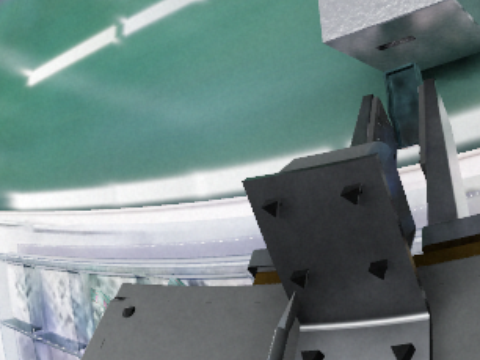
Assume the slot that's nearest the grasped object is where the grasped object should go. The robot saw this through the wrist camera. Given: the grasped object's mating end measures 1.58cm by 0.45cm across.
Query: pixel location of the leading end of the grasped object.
[400, 67]
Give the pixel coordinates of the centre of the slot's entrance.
[395, 43]
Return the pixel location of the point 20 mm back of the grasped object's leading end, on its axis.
[410, 114]
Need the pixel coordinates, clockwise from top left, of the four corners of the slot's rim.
[374, 47], [411, 35], [416, 38], [380, 50]
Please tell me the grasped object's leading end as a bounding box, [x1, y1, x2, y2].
[382, 60, 419, 74]
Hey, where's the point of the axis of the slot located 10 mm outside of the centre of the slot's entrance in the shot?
[399, 65]
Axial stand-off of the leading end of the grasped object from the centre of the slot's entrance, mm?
10.4 mm
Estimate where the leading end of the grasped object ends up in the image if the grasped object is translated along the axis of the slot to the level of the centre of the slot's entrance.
[396, 44]
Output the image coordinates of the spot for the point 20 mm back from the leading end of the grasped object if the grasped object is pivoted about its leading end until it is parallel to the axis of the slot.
[409, 114]
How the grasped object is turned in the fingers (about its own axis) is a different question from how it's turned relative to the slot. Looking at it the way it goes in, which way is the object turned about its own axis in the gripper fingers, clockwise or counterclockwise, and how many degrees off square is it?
11° counterclockwise
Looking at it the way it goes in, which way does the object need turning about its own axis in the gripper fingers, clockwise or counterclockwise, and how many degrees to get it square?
11° clockwise
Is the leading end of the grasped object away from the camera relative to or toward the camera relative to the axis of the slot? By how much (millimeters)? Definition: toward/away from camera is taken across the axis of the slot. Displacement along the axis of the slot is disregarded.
1.7 mm away
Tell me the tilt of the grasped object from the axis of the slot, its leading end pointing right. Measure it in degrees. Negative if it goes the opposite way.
-1
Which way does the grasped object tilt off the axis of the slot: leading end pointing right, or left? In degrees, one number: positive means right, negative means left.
-1
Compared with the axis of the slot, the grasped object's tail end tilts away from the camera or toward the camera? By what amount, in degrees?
1 deg toward
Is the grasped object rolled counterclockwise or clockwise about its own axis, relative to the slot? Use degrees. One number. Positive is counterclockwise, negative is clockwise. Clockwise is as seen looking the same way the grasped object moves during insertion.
+2
